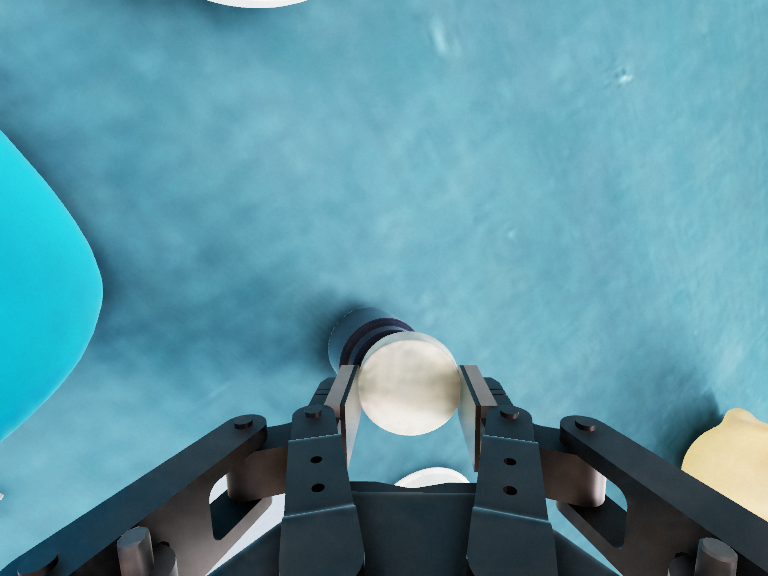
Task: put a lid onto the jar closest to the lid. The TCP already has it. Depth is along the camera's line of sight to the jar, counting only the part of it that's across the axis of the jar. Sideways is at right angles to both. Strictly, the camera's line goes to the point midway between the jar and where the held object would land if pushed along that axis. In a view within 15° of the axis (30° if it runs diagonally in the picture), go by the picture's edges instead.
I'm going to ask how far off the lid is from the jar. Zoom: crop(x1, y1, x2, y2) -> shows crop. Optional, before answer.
crop(280, 300, 450, 470)
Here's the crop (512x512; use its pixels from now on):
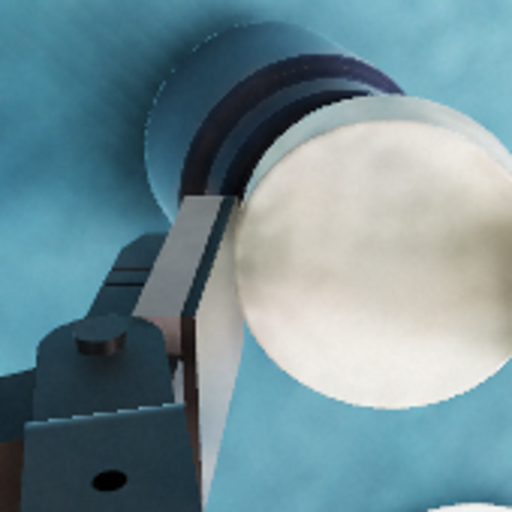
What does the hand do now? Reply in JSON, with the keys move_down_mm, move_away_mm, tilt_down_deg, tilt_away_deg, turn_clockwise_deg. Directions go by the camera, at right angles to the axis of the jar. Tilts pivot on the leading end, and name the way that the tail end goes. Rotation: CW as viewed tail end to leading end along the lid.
{"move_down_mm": 2.5, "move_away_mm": -2.0, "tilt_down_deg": -19, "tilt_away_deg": 16, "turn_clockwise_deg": 0}
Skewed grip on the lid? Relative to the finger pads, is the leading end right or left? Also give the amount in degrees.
0°
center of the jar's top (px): (337, 211)
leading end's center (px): (387, 233)
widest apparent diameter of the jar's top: 245 px
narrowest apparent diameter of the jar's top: 207 px
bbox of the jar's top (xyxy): [223, 94, 444, 325]
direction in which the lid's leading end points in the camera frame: [0.05, -0.23, 0.97]
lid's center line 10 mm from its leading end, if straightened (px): (420, 264)
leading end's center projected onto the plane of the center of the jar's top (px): (358, 206)
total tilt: 25°
